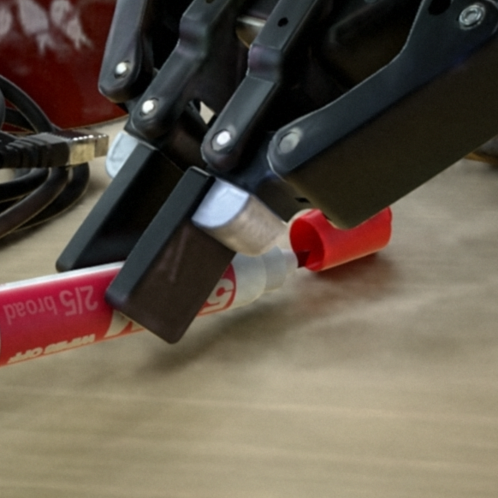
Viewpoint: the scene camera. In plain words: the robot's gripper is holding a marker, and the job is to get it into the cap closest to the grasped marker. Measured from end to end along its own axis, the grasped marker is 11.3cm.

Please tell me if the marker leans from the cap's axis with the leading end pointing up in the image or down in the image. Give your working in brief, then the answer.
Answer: Leading end at [308, 254]
50 mm back along its center line: [152, 288]
If it were straight, that would be at [155, 321]
The difference has a component of 30.9 px up in the image
At about 4.13 px/mm, that's 30.9 / 4.13 = 7.5 mm
Its rear end leans asin(7.5 / 50) = 9° that way, so its leading end points down in the image
=> Down

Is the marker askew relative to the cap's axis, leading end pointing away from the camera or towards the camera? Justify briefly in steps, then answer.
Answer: If it were straight, the marker would be seen about 54° from end-on
It's seen about 50° from end-on
Its rear end leans 54 - 50 = 4° towards the camera, so its leading end points away from the camera
=> Away

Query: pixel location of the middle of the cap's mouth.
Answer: [307, 244]

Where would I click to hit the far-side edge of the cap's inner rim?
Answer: [293, 250]

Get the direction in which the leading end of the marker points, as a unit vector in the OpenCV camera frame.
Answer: [0.75, -0.12, 0.65]

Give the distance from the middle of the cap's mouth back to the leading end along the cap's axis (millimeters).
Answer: 0.9

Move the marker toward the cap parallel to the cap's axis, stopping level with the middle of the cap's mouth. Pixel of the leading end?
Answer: [310, 253]
